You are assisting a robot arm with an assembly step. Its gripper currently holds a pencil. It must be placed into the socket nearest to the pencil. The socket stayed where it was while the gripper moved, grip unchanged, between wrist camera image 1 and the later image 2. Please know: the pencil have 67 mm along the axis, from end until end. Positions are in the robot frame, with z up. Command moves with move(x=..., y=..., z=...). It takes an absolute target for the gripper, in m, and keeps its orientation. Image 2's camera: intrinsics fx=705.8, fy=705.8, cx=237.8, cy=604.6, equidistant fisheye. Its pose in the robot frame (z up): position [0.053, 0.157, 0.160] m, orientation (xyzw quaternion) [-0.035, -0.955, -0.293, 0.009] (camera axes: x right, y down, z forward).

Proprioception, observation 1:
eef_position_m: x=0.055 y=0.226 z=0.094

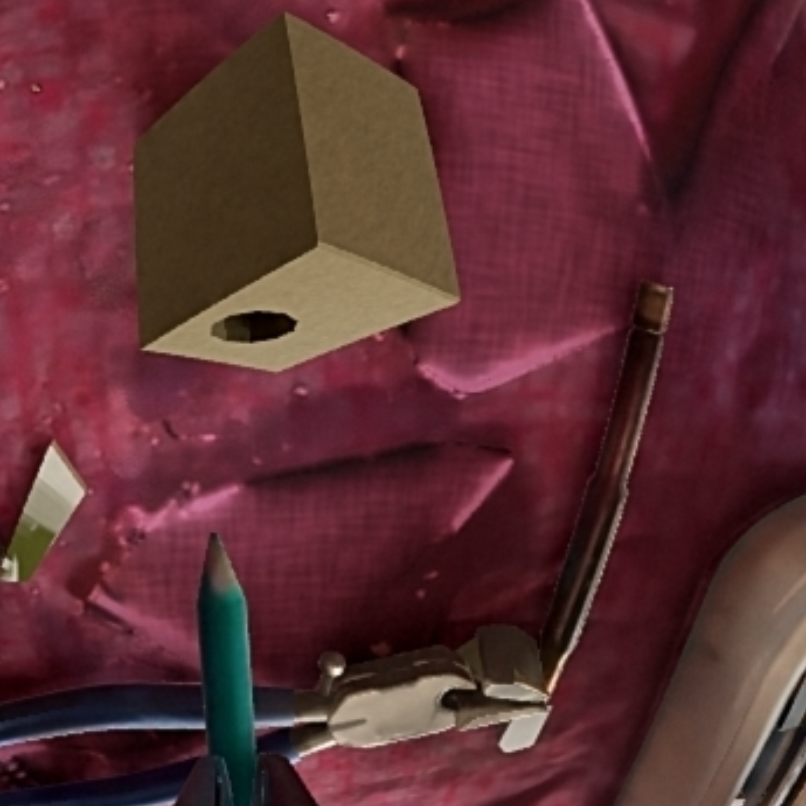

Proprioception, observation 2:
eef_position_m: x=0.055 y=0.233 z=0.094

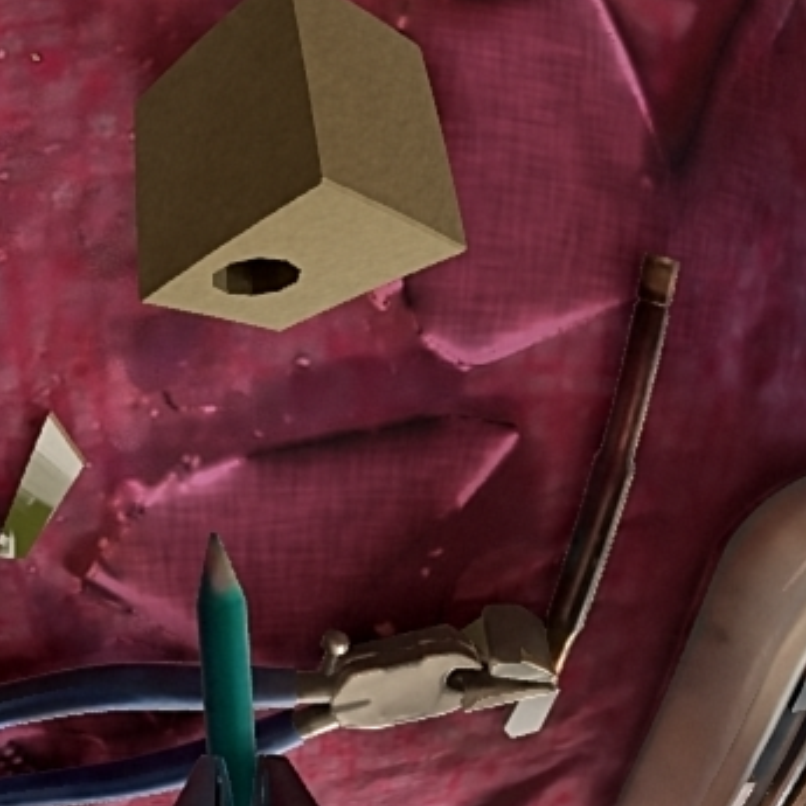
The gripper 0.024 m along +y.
move(x=0.055, y=0.257, z=0.094)
